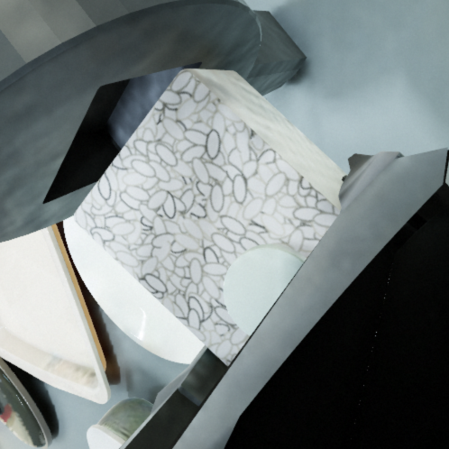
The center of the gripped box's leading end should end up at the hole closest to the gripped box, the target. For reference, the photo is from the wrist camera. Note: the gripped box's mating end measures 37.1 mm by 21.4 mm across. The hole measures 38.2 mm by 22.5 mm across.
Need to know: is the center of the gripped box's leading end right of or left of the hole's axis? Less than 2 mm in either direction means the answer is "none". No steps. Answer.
right
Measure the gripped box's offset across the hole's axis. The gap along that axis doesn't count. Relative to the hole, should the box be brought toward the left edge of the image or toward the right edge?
It should be brought toward the left edge.
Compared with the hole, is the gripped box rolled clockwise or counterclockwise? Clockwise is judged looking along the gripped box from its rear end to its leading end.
clockwise
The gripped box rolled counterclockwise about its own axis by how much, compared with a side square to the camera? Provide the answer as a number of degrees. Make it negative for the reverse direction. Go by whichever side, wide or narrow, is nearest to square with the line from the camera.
27
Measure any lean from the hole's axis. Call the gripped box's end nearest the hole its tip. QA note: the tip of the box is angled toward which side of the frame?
Left
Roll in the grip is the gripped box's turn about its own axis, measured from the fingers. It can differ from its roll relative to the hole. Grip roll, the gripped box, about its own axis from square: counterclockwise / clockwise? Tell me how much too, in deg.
clockwise, 6°
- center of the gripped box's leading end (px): (155, 138)
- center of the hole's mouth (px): (120, 135)
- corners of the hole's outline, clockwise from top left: (99, 86), (203, 61), (133, 166), (41, 205)
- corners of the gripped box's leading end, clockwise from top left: (182, 64), (232, 67), (135, 191), (68, 218)
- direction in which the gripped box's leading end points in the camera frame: [-0.73, -0.68, 0.03]
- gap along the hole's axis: 4.7 mm
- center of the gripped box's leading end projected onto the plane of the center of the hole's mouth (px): (140, 120)
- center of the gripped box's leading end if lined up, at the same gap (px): (134, 153)
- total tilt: 8°
